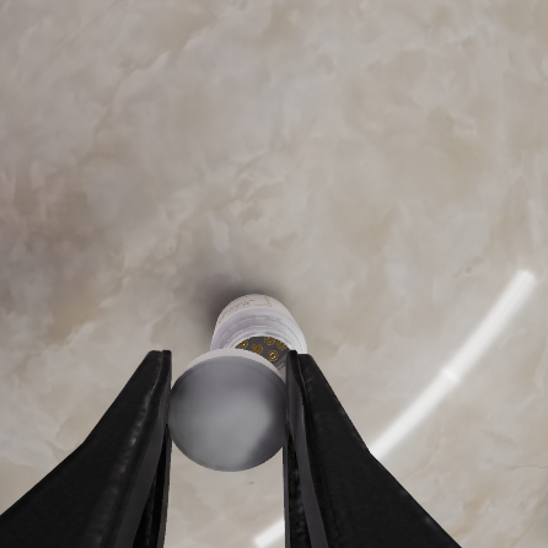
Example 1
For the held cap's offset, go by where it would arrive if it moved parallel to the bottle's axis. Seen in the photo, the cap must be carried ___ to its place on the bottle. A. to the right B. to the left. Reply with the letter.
A
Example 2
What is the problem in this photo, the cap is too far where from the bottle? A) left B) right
A
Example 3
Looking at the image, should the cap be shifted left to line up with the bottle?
No
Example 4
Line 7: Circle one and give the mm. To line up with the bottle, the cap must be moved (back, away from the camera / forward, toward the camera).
Back, away from the camera, 0.6 mm
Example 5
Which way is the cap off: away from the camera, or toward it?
toward
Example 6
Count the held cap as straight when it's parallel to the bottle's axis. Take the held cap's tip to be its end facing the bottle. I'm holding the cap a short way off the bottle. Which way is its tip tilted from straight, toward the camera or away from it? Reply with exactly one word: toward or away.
away
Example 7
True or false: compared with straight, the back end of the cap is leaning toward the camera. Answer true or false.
true
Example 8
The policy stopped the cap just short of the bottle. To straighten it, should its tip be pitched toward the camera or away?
Its tip should be pitched toward the camera.
